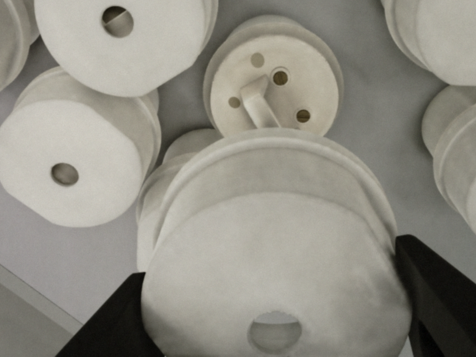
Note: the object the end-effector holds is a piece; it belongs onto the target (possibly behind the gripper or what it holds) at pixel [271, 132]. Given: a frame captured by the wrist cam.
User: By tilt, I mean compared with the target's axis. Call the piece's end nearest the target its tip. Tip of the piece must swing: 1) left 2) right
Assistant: 1
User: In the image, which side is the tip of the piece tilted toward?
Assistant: Right
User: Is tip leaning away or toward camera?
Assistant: away
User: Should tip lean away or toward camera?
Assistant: toward
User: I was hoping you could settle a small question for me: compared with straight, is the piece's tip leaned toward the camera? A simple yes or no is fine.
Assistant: No
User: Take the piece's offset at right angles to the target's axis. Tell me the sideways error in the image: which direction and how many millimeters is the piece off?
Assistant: Left, 2 mm
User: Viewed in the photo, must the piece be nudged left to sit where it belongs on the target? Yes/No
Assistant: No
